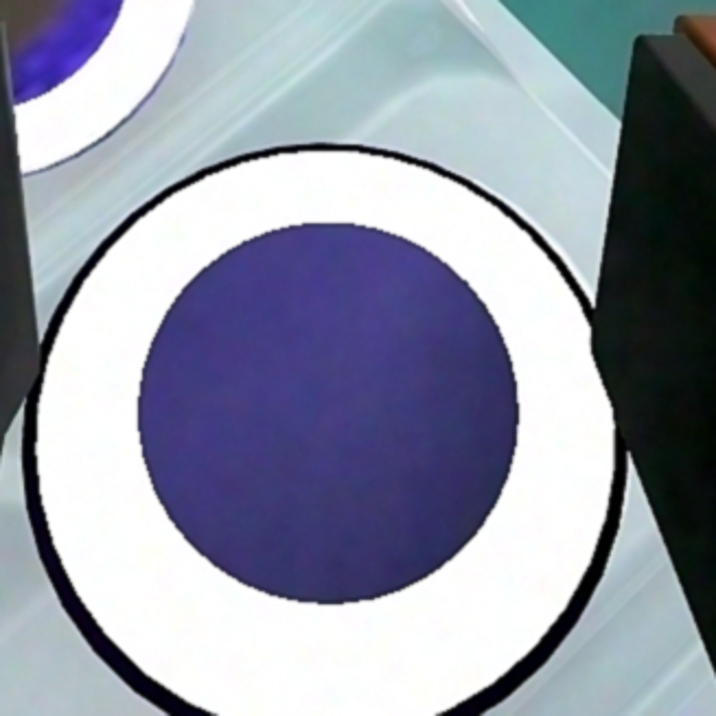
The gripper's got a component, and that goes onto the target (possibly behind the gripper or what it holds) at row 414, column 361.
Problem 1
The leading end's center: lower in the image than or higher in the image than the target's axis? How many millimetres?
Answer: higher, 0.2 mm

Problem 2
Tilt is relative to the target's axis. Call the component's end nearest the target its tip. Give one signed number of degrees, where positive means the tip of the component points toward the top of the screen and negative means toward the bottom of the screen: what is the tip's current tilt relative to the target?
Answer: -17

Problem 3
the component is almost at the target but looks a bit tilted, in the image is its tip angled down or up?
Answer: its tip is angled down.

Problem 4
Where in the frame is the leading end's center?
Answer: (329, 403)

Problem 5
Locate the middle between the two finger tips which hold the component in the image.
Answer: (328, 195)

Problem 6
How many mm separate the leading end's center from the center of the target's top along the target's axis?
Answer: Hard to tell when looking along the axis: roughly 10 to 21 mm. A look from the side would settle it.

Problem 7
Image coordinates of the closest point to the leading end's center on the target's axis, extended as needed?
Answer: (334, 406)

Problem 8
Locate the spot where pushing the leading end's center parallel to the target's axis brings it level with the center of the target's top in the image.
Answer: (356, 412)
